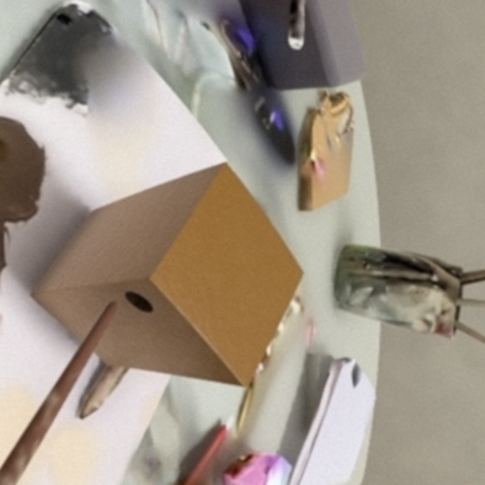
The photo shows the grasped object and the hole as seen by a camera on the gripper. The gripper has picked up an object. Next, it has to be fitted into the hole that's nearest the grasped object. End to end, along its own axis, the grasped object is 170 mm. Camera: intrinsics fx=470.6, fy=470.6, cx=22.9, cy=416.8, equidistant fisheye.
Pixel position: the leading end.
(115, 302)
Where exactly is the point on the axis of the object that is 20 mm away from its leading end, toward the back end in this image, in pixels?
(76, 366)
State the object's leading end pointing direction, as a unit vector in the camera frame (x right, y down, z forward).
[0.53, -0.84, 0.13]
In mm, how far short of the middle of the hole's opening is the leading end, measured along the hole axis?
4 mm
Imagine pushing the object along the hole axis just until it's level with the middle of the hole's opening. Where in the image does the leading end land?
(122, 291)
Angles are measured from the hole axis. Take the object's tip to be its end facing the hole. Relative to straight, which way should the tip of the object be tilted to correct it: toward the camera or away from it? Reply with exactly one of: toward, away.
toward
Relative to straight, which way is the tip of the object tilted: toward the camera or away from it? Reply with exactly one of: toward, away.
away
